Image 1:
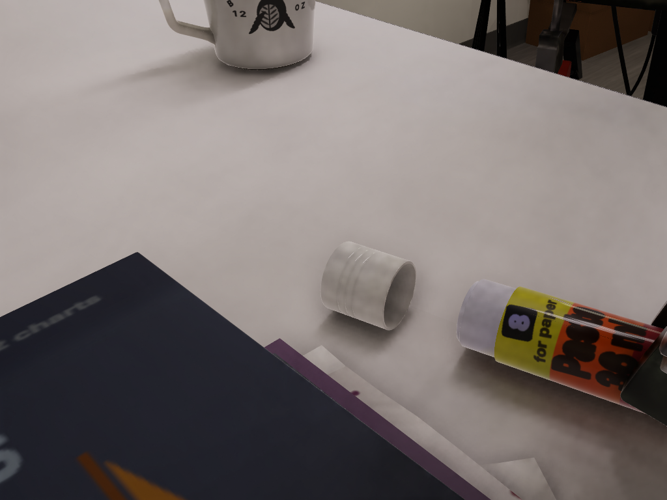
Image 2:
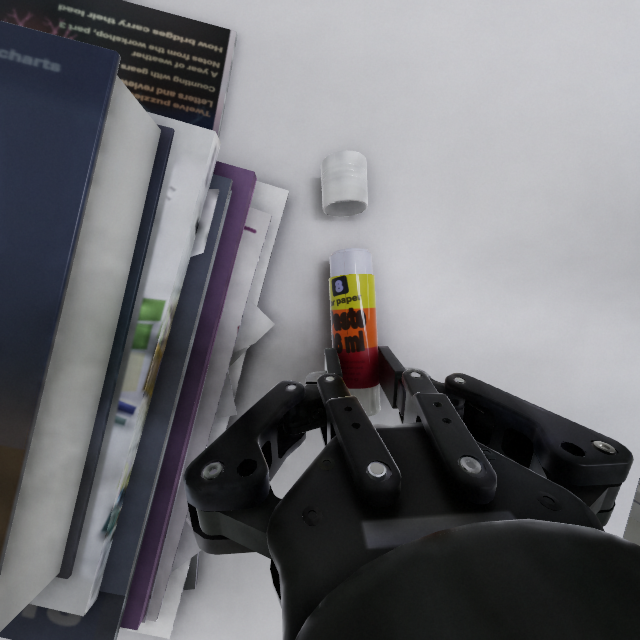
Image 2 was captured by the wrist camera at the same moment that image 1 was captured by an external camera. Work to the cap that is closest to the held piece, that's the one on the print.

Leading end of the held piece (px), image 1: (468, 311)
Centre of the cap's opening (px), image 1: (400, 295)
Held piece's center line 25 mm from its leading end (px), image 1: (532, 331)
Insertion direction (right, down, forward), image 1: [-0.85, -0.28, 0.45]
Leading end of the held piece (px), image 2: (350, 252)
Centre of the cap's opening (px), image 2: (345, 209)
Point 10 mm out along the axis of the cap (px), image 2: (345, 224)
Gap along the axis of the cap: 28.3 mm
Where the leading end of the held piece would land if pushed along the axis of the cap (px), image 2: (348, 207)
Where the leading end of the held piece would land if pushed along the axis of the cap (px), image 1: (402, 288)

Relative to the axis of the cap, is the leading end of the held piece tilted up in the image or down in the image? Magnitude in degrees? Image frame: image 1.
1° down
